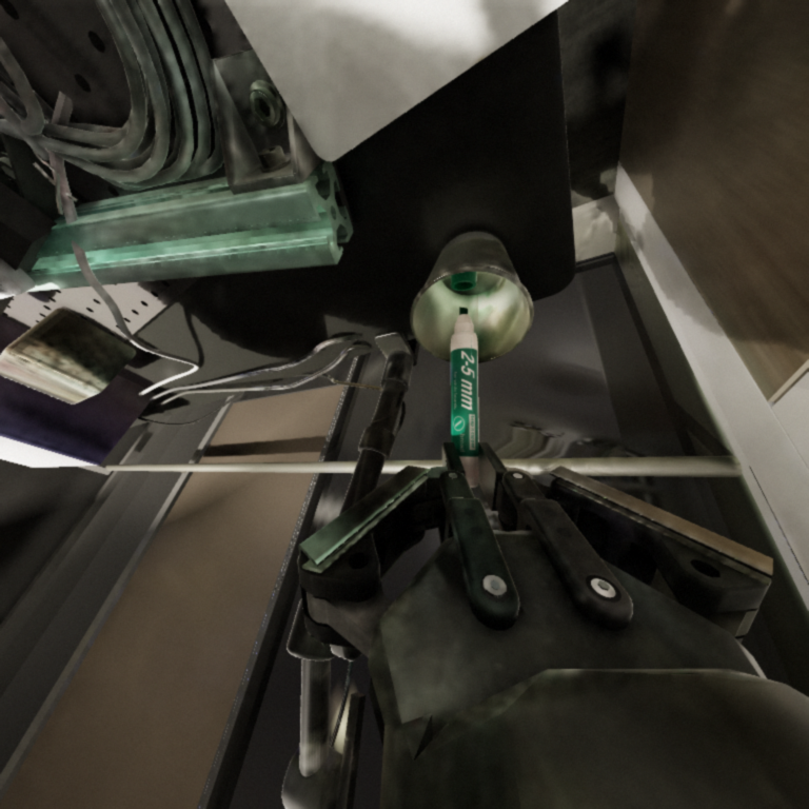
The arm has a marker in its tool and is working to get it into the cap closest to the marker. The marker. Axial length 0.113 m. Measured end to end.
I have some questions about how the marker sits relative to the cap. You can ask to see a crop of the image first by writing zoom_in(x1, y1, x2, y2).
zoom_in(400, 220, 510, 330)
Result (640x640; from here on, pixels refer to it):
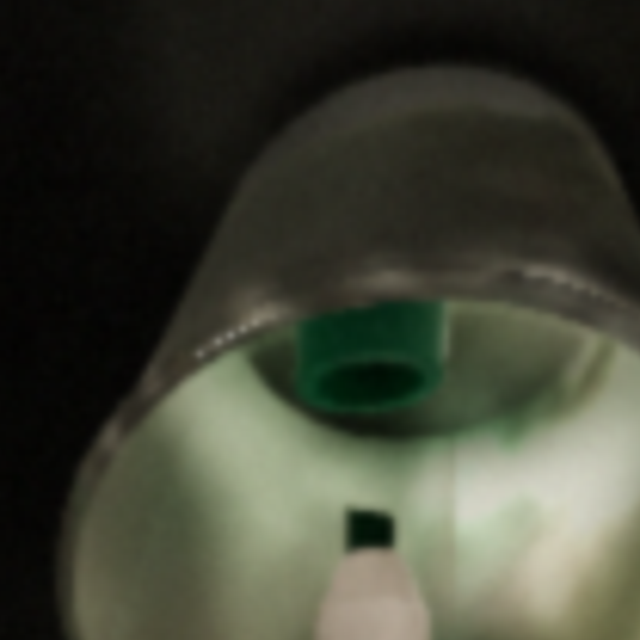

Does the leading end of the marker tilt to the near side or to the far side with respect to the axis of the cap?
Far side
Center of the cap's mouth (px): (368, 384)
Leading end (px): (365, 507)
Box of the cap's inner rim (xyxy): [312, 360, 425, 406]
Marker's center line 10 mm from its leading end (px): (365, 592)
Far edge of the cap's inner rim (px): (368, 406)
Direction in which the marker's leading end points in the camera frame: [0.02, -0.99, 0.14]
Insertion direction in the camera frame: [0.01, -1.00, -0.02]
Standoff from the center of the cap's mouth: 14 mm
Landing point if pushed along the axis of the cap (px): (366, 383)
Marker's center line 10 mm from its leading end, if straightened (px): (364, 597)
